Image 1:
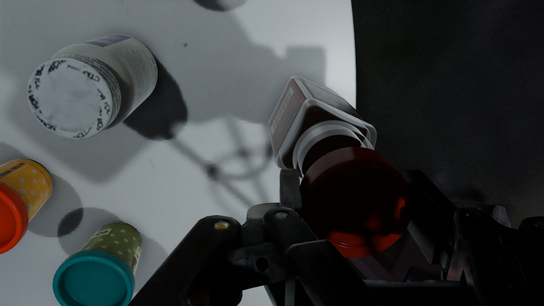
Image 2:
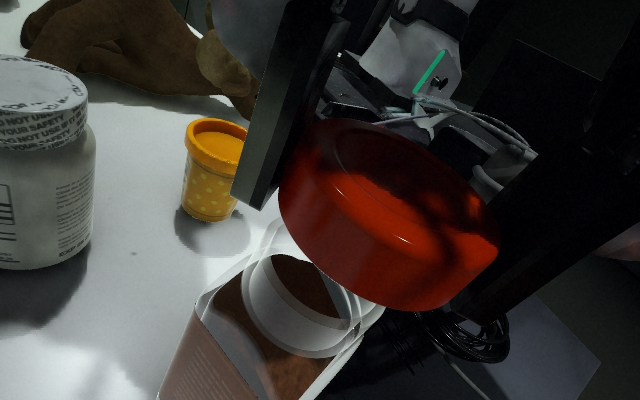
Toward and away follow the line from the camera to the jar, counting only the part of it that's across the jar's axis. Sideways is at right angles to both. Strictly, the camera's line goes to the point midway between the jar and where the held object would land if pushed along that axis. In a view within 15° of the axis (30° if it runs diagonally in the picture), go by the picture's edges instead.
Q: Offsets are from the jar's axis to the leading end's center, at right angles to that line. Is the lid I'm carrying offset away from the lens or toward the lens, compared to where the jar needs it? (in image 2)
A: It's offset toward the lens.

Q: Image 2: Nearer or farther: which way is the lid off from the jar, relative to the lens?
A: Nearer

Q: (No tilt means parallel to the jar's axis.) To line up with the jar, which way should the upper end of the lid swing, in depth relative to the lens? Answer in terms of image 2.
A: Away from the lens

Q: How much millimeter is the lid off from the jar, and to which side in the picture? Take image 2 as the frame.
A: 3 mm to the right

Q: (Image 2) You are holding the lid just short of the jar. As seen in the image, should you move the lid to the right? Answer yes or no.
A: No

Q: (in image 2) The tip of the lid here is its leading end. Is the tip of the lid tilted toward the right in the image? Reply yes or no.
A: yes

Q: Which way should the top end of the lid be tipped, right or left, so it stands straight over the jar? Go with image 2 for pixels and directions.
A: It should be tipped right.
